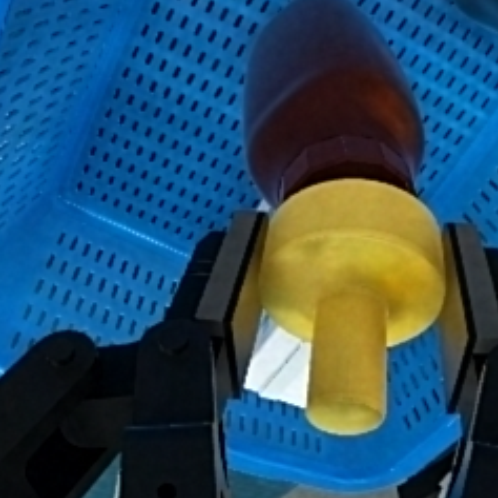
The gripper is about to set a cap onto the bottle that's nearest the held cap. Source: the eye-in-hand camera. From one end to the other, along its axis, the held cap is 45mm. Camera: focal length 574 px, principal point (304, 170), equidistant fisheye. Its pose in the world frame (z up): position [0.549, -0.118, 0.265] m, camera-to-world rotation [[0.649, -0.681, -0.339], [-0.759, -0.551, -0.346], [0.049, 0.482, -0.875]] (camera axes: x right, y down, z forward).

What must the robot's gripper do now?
Tilt the cap's rear end 10° to the right and 8° nearer to the camera, pivoting on its leading end. Move the cap 2.5 mm nearer to the camera. Then push it straight on.
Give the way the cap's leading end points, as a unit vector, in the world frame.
[0.22, 0.01, -0.98]
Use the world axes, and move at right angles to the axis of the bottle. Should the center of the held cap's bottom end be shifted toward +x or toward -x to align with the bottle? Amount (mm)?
2.0 mm +x
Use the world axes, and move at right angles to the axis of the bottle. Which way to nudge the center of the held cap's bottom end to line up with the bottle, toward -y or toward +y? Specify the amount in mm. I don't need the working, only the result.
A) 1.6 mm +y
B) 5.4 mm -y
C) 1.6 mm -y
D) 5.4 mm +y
A
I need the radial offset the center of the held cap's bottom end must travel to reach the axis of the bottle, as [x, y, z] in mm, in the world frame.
[2.0, 1.6, 0.0]
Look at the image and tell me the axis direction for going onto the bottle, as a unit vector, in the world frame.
[0.00, 0.00, -1.00]
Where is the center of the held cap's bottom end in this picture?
(353, 245)
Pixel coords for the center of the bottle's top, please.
(350, 218)
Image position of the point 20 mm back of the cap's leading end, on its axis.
(350, 314)
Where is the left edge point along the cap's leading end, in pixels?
(269, 251)
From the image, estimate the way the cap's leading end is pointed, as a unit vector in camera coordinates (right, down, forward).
[0.09, -0.62, 0.78]
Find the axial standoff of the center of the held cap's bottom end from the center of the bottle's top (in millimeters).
7.4
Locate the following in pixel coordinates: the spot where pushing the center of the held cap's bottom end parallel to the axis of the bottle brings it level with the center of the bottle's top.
(350, 227)
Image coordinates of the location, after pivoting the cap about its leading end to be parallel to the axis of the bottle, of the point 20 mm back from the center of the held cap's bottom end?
(365, 303)
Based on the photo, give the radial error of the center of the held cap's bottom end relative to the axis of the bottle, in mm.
2.5
